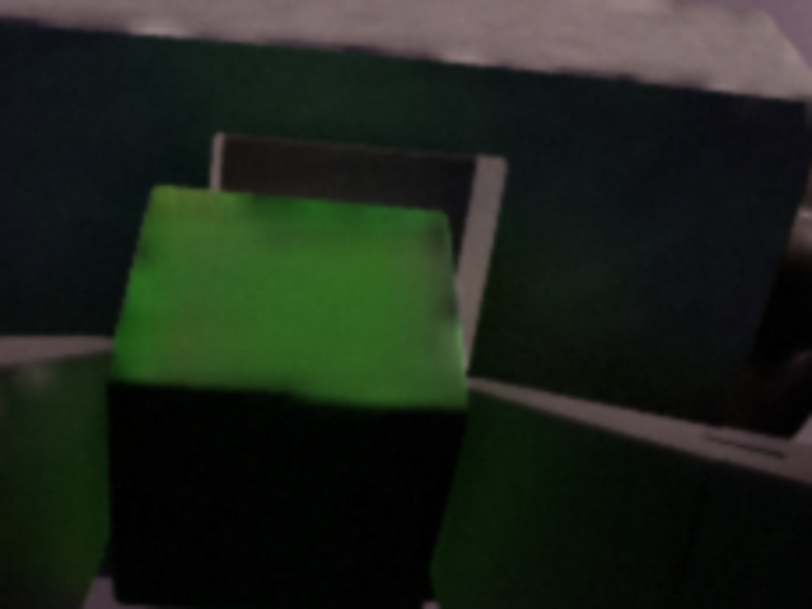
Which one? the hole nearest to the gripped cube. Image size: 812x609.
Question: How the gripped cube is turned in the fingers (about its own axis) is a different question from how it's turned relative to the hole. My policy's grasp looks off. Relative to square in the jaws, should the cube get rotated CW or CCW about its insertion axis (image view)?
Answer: CW

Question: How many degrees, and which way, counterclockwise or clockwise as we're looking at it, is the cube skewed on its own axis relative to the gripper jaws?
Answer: 1.8 degrees counterclockwise

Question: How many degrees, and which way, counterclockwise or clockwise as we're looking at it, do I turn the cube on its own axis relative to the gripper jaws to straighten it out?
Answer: 1.8 degrees clockwise

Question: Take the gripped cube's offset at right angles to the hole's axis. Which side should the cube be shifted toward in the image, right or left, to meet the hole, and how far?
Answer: Right, 6 mm

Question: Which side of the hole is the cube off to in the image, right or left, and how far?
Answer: Left, 6 mm

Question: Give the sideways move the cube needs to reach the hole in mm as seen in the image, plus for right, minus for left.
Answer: +6 mm

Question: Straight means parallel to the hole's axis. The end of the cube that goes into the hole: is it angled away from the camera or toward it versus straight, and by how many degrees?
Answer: Toward the camera, 2.1°

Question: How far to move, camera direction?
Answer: 2 mm toward the camera.

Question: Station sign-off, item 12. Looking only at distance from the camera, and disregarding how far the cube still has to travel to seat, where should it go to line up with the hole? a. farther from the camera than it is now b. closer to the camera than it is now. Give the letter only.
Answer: b
